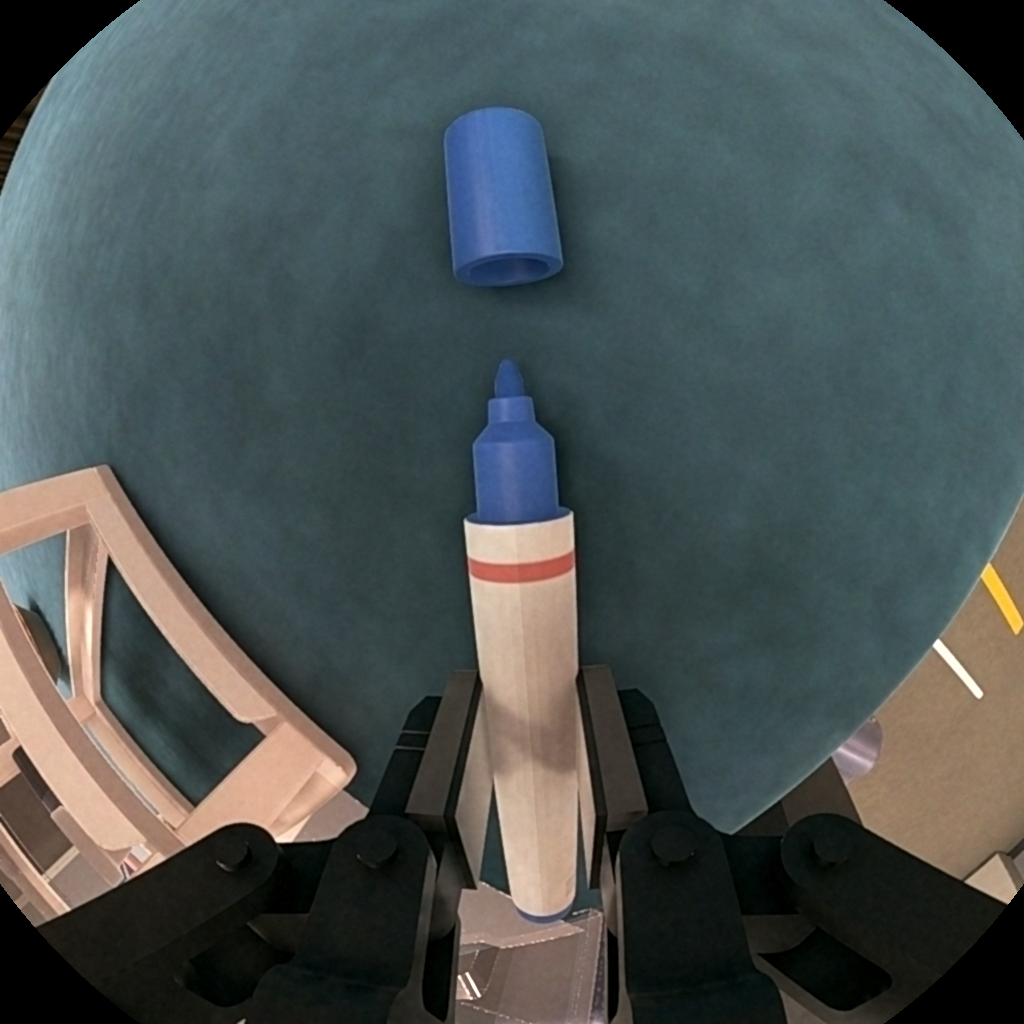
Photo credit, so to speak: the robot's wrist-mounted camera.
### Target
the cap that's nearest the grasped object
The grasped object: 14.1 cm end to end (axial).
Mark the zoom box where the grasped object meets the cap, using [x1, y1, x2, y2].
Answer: [330, 140, 720, 530]
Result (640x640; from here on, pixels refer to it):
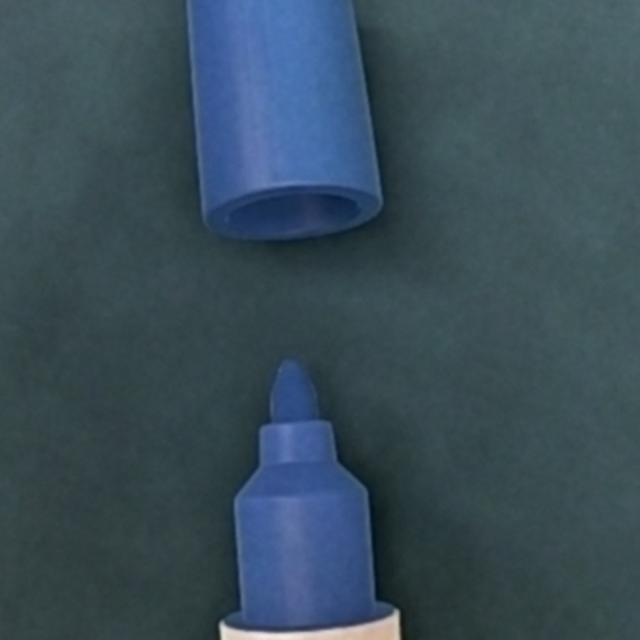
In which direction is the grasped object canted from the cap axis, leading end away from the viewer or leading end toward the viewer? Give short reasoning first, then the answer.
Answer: If it were straight, the grasped object would be seen about 84° from end-on
It's seen about 79° from end-on
Its rear end leans 84 - 79 = 5° toward the viewer, so its leading end points away from the viewer
Final answer: away
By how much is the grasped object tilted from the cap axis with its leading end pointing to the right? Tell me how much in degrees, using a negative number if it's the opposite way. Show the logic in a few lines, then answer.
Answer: Leading end at (290, 360)
20 mm back along its center line: (305, 559)
If it were straight, that would be at (310, 556)
The difference has a component of 5.0 px to the left
At about 9.91 px/mm, that's 5.0 / 9.91 = 0.5 mm
Its rear end leans asin(0.5 / 20) = 1° that way, so its leading end points to the right
Final answer: 1
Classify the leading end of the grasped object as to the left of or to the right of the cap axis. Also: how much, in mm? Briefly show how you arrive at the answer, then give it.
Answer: Leading end at (290, 360), cap at (293, 215)
Gap along the axis ≈ 16.4 mm
Pushed straight in, it lands at (275, 206)
Its miss has a component of 17.1 px to the left
Scale that way ≈ 9.69 px/mm
Offset = 17.1 / 9.69 = 1.8 mm
Final answer: 1.8 mm left
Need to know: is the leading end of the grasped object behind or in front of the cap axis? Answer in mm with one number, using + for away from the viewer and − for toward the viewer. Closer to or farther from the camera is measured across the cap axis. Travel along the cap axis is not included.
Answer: -3.7
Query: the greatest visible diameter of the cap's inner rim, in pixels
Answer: 132
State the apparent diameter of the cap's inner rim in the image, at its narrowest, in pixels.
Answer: 39
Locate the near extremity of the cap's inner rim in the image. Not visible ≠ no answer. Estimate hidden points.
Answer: (291, 194)
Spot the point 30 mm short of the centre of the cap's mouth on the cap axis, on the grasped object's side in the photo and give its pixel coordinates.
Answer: (320, 490)
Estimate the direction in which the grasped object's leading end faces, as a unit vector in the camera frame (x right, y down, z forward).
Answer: [-0.07, -0.98, -0.16]
